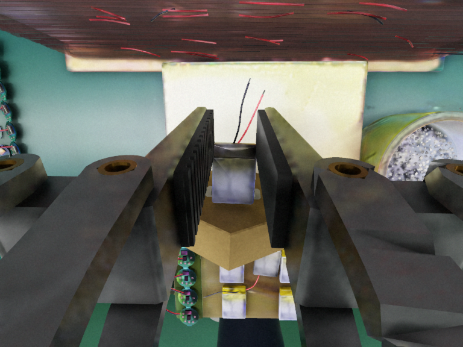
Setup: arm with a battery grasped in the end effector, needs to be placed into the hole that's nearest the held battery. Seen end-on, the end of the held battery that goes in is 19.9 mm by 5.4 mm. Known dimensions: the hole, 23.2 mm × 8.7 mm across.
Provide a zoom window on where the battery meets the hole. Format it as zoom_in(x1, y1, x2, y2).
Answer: zoom_in(90, 0, 350, 260)
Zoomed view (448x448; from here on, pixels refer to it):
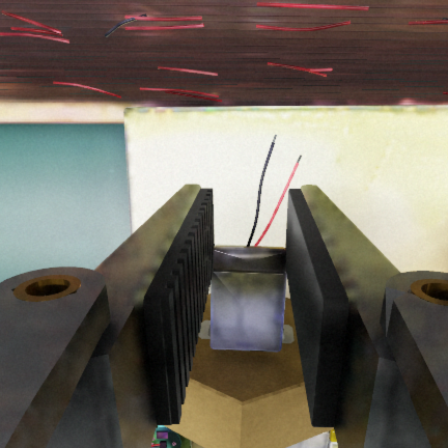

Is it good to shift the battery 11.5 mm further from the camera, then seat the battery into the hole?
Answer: Not yet. Swing the battery's back end 9° nearer to the camera, pivoting on its leading end. Then make that move, and slide it straight in.
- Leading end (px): (245, 347)
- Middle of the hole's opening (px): (246, 331)
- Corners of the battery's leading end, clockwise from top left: (211, 342), (280, 345), (281, 353), (209, 350)
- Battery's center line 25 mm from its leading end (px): (249, 261)
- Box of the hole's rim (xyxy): [207, 322, 284, 341]
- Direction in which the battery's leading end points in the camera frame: [-0.04, 0.94, 0.33]
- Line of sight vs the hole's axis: 58°
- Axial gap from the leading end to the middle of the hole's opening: 1.7 mm
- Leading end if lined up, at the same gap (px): (246, 326)
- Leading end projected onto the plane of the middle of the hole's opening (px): (245, 352)
